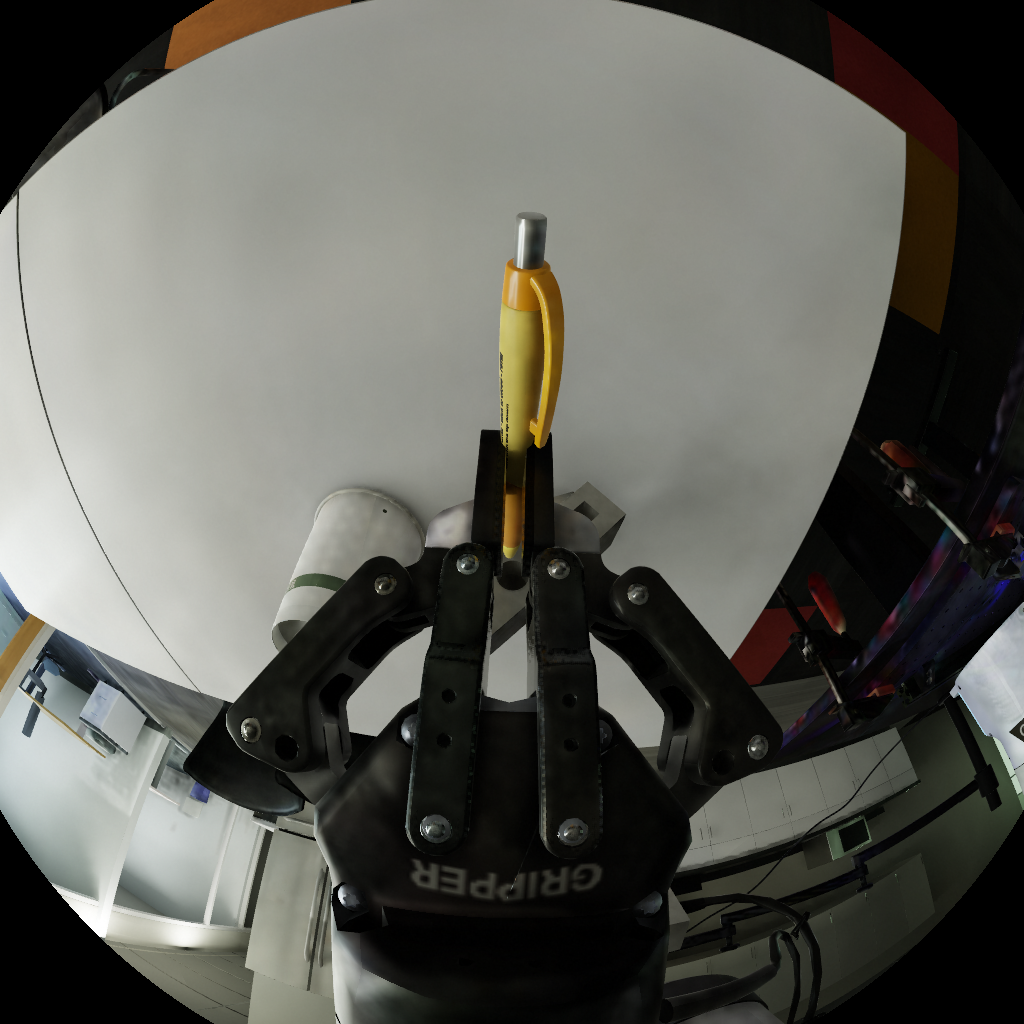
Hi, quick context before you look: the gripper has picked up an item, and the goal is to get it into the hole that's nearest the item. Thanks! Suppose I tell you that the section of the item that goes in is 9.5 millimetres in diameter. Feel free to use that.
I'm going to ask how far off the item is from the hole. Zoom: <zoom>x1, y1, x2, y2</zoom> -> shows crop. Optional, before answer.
<zoom>460, 520, 560, 620</zoom>
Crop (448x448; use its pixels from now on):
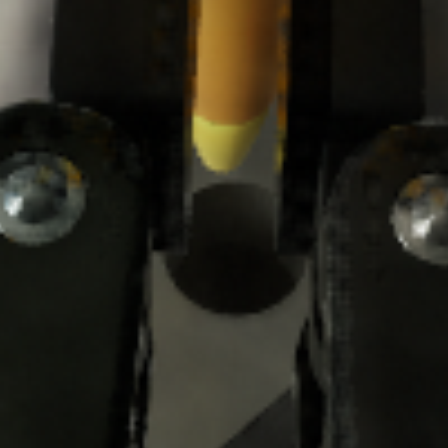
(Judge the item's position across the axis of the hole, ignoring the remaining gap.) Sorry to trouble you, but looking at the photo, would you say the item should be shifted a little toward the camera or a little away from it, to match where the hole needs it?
toward
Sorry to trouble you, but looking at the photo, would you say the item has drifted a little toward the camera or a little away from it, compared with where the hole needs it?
away
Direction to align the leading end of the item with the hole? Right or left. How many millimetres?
1.7 mm right
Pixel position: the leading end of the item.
[222, 153]
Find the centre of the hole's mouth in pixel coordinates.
[235, 247]
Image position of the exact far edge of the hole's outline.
[238, 181]
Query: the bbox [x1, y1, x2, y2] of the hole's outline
[163, 181, 308, 315]
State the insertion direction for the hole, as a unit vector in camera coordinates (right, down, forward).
[-0.02, 0.52, 0.85]
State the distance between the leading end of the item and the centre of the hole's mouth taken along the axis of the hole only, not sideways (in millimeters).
13.0
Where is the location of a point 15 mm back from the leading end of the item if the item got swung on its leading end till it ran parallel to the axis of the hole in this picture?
[225, 83]
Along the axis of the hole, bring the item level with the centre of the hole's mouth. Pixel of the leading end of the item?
[220, 206]
